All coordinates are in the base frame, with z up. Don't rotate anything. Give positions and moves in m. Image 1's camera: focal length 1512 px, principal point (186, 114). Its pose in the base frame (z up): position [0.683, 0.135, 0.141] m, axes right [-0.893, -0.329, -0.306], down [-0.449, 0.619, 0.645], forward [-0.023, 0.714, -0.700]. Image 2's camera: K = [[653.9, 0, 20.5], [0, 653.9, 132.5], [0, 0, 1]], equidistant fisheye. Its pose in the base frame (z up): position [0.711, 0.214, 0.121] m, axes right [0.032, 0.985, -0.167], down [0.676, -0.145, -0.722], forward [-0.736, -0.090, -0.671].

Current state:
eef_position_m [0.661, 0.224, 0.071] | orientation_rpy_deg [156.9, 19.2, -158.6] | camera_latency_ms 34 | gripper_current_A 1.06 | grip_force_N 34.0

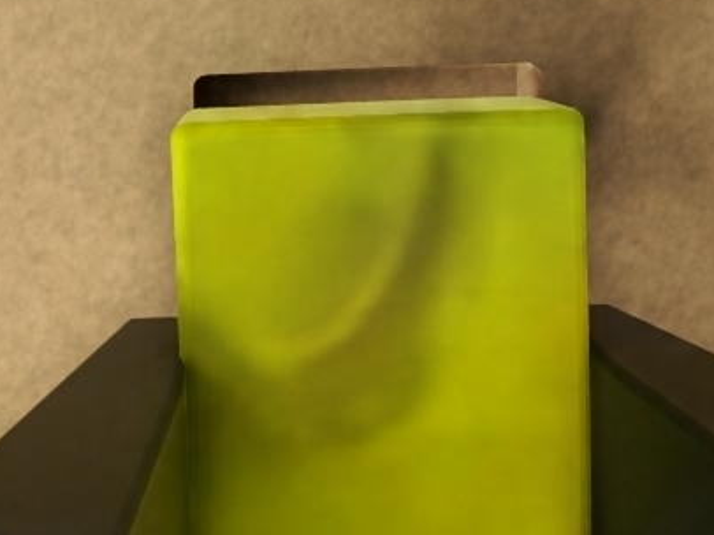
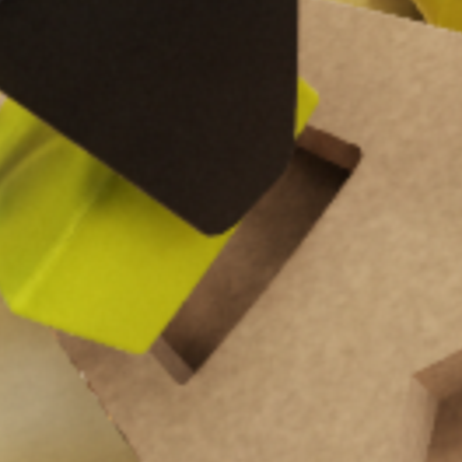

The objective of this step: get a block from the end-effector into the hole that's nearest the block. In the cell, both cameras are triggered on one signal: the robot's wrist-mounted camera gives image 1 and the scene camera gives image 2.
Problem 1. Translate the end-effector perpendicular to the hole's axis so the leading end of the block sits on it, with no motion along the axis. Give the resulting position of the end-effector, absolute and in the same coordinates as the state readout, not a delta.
[0.660, 0.223, 0.070]
